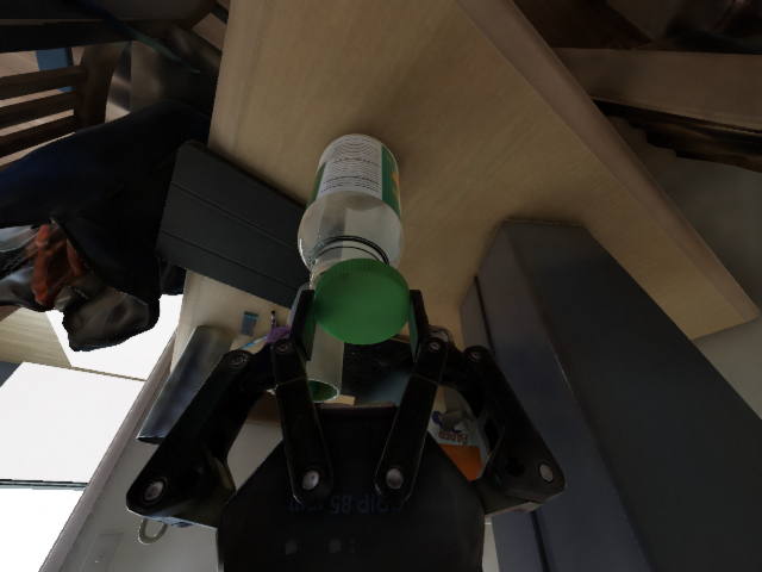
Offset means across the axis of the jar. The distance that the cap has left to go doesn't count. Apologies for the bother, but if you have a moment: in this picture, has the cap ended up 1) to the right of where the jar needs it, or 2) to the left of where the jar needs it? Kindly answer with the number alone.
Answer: 1

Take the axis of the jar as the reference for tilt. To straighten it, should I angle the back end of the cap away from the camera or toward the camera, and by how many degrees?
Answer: Away from the camera, 14.2 degrees

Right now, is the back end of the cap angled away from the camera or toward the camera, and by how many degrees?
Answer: Toward the camera, 14.2 degrees

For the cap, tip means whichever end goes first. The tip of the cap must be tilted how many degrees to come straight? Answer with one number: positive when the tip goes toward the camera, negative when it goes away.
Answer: +14.2°

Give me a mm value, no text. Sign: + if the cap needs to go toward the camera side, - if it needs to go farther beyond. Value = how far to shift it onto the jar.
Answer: -3.9
